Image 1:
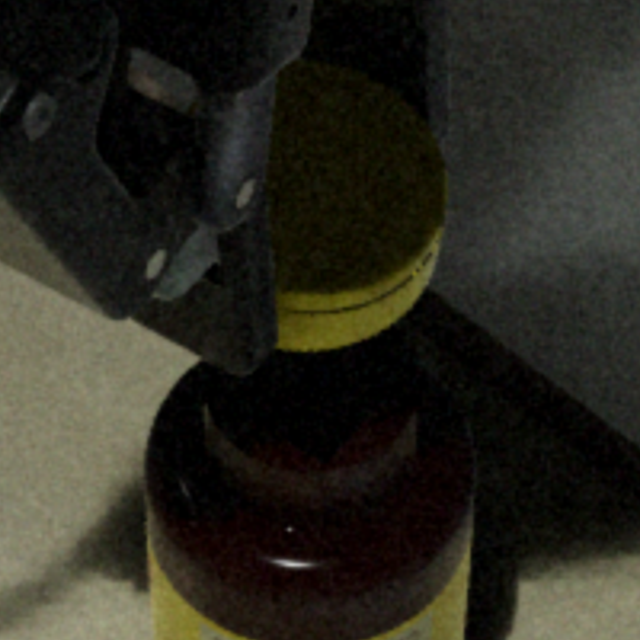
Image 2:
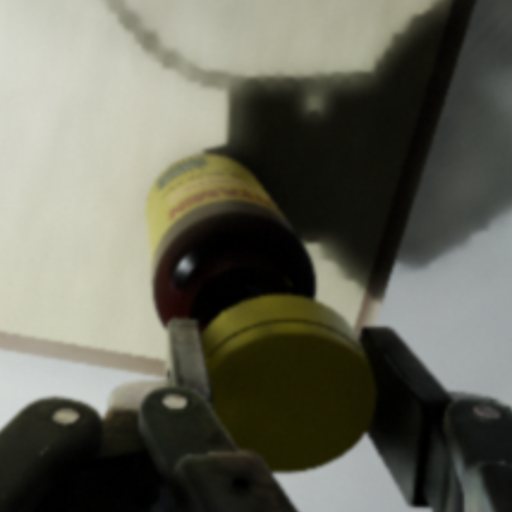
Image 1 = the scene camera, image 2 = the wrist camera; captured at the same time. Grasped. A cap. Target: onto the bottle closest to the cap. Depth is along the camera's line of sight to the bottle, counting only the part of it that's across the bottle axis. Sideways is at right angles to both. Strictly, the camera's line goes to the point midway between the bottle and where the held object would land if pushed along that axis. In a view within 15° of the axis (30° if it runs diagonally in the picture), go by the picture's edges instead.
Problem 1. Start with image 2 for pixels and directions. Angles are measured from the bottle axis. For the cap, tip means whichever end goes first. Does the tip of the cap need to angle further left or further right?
Further left
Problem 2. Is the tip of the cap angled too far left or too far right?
Too far right
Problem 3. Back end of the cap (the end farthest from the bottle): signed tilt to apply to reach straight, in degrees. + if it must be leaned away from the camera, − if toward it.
-7°
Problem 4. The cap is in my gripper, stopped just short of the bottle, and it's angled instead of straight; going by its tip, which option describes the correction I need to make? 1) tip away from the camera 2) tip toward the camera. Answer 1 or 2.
1
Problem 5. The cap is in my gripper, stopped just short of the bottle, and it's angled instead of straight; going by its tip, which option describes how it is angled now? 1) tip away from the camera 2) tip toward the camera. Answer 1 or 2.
2
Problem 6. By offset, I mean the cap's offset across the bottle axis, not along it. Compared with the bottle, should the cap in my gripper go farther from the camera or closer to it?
It should go farther from the camera.
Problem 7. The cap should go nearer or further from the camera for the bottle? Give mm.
Further, 2.8 mm.
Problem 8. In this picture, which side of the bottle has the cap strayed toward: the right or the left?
It has strayed toward the right.
